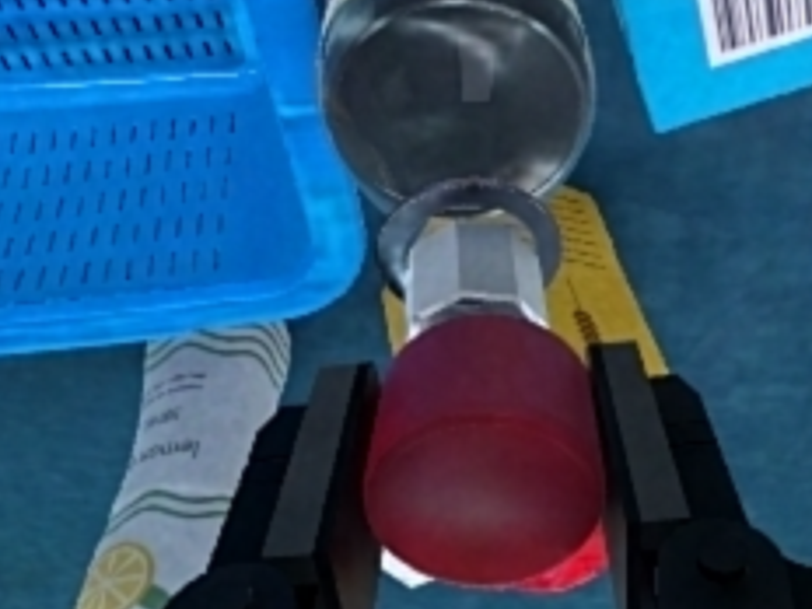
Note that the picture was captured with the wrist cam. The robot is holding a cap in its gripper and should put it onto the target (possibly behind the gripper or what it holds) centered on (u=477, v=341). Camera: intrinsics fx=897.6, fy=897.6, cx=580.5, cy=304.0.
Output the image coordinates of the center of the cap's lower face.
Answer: (488, 403)
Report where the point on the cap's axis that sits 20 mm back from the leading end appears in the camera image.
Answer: (485, 503)
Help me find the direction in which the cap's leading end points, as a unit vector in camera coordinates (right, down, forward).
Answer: [-0.07, -0.51, 0.86]
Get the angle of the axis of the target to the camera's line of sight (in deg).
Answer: 47.4°
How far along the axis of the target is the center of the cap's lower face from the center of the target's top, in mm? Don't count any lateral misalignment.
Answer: 22.7 mm
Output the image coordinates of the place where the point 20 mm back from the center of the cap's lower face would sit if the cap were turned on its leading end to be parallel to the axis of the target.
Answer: (498, 528)
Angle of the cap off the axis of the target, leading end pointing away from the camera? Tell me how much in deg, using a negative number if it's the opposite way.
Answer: 14.4
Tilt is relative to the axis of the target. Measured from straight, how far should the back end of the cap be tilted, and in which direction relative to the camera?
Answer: 14.4°, away from the camera
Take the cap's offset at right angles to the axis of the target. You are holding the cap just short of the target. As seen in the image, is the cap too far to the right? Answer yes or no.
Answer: Yes
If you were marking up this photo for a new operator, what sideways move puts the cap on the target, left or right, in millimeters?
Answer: Left, 0.9 mm
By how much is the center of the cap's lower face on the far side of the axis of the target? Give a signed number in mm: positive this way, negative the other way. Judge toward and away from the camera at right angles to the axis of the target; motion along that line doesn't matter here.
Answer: -11.7
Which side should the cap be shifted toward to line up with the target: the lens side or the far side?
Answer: the far side
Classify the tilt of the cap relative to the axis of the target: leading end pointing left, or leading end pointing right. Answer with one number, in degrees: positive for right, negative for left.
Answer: 3.7
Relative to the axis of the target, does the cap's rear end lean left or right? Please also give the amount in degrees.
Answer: Left, 3.7°
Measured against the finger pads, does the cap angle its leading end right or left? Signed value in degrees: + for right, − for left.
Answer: 1.4
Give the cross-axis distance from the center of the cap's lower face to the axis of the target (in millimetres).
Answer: 11.8 mm
